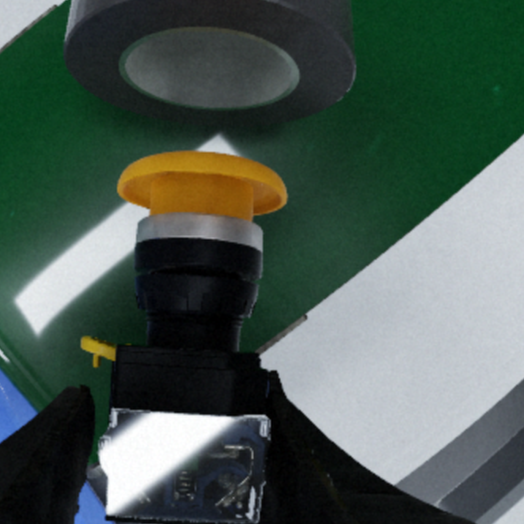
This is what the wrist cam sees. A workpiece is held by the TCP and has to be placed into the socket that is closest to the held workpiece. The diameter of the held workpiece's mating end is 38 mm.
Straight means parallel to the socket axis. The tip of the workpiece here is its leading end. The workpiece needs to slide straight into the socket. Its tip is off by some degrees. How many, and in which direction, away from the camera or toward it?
3 degrees, away from the camera.

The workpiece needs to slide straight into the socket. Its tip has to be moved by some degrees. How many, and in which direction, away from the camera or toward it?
3 degrees, toward the camera.

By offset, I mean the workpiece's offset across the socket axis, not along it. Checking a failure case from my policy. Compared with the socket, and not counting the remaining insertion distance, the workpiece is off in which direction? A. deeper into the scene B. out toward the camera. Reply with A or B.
A
